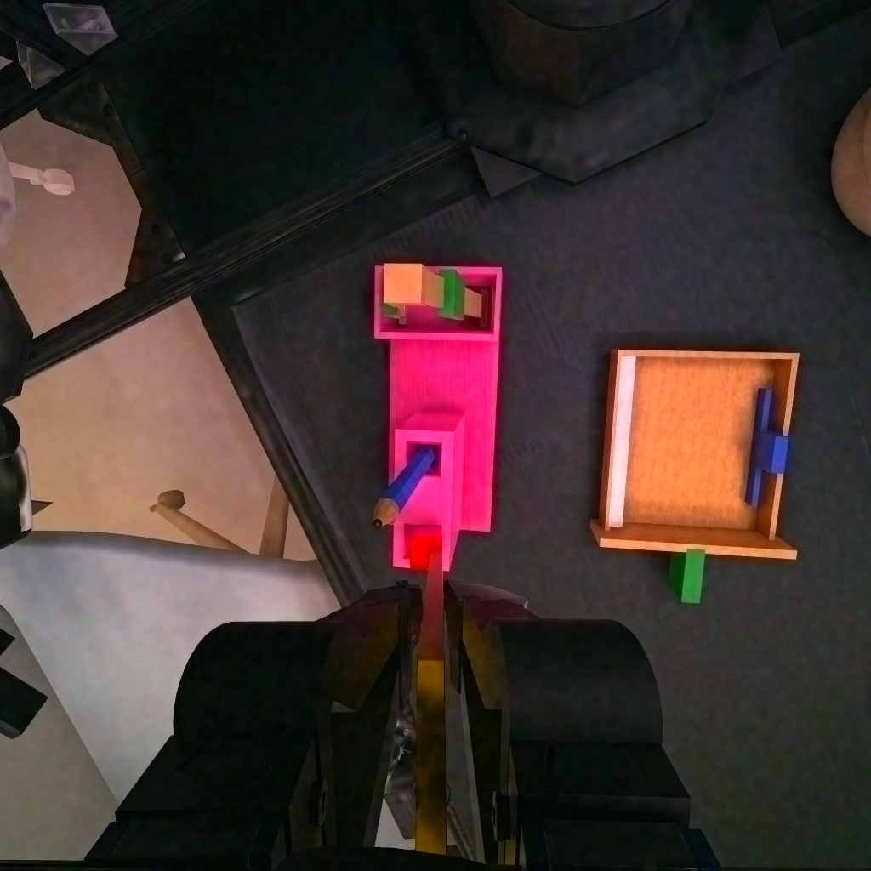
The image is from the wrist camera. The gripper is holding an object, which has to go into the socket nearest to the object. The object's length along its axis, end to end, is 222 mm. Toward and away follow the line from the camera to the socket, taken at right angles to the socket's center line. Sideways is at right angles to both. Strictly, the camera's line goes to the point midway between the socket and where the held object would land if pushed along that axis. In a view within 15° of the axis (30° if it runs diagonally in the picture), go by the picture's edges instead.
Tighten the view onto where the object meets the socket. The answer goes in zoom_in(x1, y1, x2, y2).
zoom_in(370, 490, 490, 610)
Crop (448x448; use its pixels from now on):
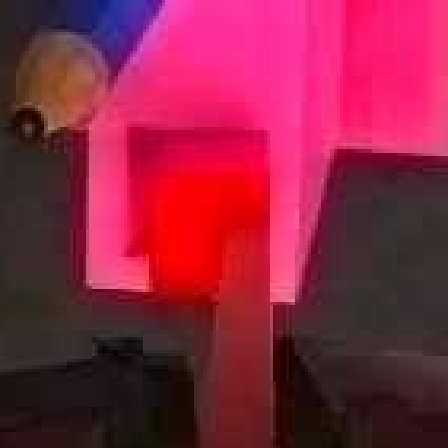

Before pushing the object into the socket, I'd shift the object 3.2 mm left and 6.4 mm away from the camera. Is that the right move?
Not yet. Swing the object's rear end 16° away from the camera, pivoting on its leading end. Roll it 3° clockwise, as seen from its rear end. Then make that move, and push it straight in.
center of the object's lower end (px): [220, 179]
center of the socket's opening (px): [192, 194]
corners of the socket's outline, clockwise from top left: [125, 123], [263, 133], [259, 265], [122, 254]
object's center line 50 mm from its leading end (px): [212, 224]
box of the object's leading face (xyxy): [171, 130, 269, 229]
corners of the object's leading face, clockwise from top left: [171, 131], [268, 130], [269, 228], [172, 229]
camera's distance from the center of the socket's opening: 31.9 cm
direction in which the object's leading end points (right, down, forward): [0.01, 0.08, 1.00]
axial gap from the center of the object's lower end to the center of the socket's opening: 5.6 mm
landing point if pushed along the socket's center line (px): [225, 167]
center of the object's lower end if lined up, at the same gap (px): [186, 207]
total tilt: 16°
